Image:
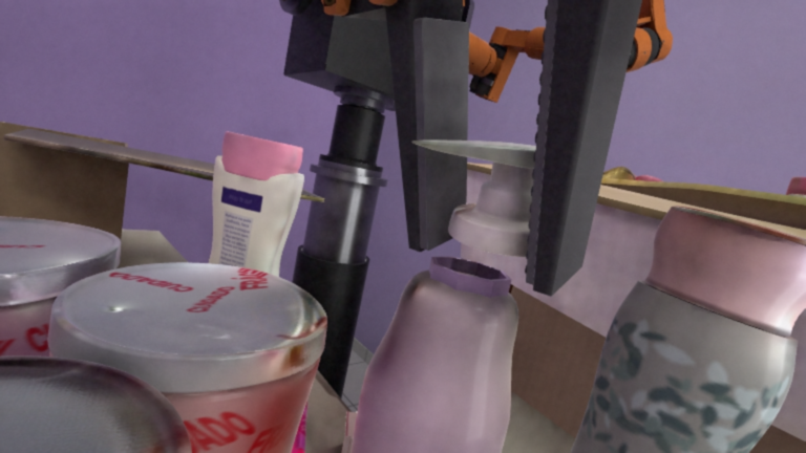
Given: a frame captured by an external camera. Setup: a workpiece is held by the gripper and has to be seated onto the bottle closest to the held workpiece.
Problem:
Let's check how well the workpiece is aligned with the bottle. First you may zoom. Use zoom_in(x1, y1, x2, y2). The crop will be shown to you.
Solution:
zoom_in(360, 100, 580, 320)
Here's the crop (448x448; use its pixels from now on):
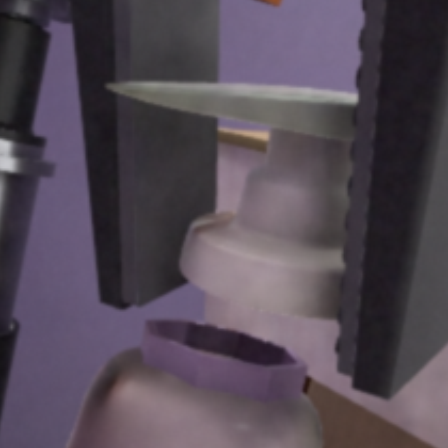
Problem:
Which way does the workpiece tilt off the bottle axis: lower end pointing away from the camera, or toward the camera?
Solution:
Away
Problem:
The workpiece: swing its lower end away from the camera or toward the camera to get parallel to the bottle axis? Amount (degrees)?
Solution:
10° toward
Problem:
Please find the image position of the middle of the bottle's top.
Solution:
(224, 341)
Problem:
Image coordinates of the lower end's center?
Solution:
(282, 284)
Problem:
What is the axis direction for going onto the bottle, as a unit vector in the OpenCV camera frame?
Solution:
[-0.21, 0.97, 0.14]
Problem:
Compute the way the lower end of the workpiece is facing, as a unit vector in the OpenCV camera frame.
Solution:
[-0.09, 0.95, 0.29]
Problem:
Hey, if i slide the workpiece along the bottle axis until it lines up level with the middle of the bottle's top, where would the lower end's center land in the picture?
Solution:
(263, 358)
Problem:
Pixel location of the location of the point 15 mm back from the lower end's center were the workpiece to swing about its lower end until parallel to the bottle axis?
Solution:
(308, 185)
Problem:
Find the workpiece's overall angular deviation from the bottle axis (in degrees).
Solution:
11
